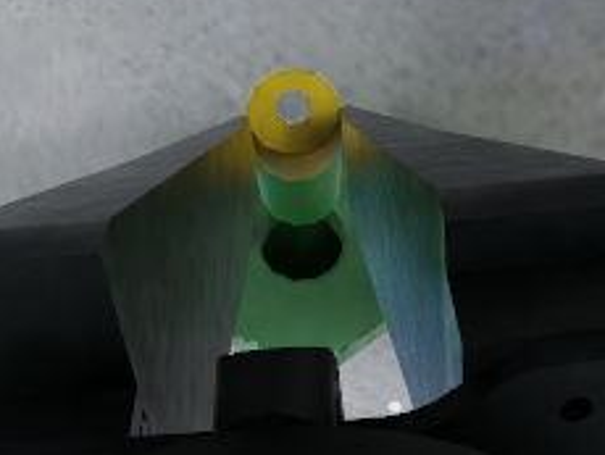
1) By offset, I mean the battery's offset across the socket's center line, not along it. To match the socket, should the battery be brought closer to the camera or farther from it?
Closer
